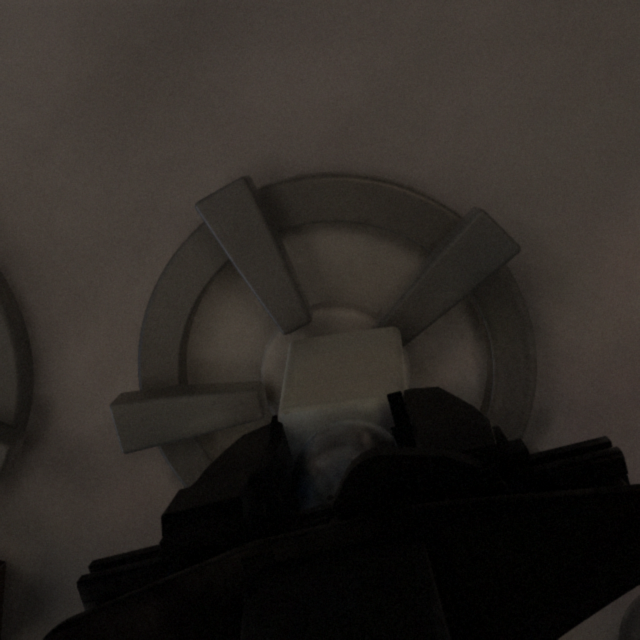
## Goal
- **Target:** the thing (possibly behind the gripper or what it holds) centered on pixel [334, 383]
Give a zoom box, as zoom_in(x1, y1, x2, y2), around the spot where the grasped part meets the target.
zoom_in(180, 260, 470, 550)
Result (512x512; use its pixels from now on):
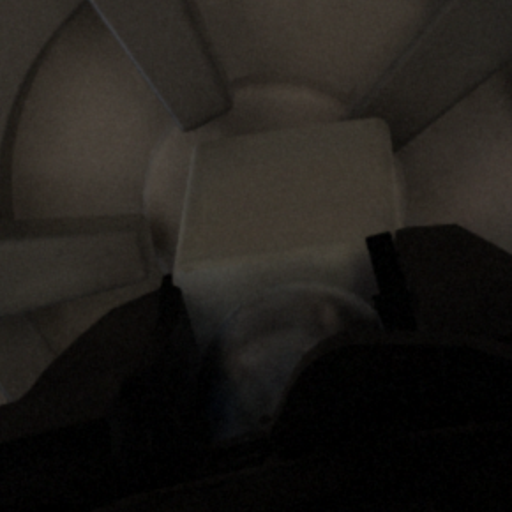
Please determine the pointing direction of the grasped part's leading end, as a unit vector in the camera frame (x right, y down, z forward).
[0.05, -0.23, 0.97]
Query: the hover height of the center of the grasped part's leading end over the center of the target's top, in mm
12.5
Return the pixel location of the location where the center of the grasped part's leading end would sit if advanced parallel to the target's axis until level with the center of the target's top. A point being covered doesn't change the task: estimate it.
(302, 199)
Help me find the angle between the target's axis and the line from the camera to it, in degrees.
19.0
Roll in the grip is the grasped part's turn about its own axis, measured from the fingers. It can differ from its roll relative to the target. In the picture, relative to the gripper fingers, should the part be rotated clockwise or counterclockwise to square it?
It should be rotated counterclockwise.
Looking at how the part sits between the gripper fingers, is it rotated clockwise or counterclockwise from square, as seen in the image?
Clockwise
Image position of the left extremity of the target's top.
(175, 214)
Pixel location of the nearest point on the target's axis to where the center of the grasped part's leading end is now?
(271, 241)
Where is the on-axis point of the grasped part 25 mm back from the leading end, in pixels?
(300, 275)
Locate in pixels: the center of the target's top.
(273, 217)
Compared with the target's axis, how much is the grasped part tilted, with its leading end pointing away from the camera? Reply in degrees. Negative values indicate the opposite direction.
0.4
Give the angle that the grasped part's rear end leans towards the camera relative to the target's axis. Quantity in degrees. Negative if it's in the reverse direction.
0.4
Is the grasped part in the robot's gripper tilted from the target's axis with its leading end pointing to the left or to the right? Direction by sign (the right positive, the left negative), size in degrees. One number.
0.6
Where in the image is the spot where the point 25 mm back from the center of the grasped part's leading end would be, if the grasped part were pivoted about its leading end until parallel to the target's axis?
(302, 276)
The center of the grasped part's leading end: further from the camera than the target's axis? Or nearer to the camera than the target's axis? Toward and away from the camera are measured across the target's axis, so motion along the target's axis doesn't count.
Nearer
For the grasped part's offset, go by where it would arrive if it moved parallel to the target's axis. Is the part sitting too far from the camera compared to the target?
No
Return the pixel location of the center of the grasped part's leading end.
(302, 221)
